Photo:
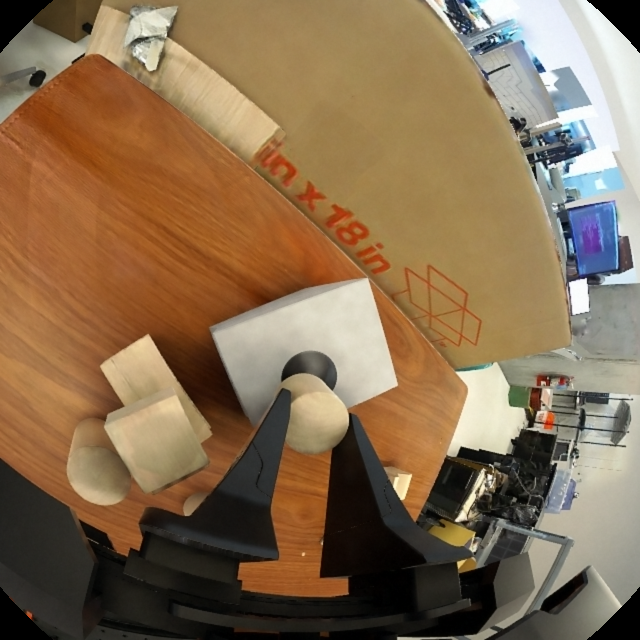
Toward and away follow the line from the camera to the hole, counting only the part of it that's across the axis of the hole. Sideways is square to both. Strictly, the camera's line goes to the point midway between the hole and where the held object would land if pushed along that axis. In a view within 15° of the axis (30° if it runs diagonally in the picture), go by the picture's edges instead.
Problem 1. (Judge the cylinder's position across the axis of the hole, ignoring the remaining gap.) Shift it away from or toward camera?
Toward
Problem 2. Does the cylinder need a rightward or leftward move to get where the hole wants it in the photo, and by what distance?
Rightward, 9 mm
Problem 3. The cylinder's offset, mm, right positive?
-9 mm
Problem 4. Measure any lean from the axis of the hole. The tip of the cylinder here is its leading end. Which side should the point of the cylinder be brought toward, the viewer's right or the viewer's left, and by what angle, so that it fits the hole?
The viewer's right, 2°
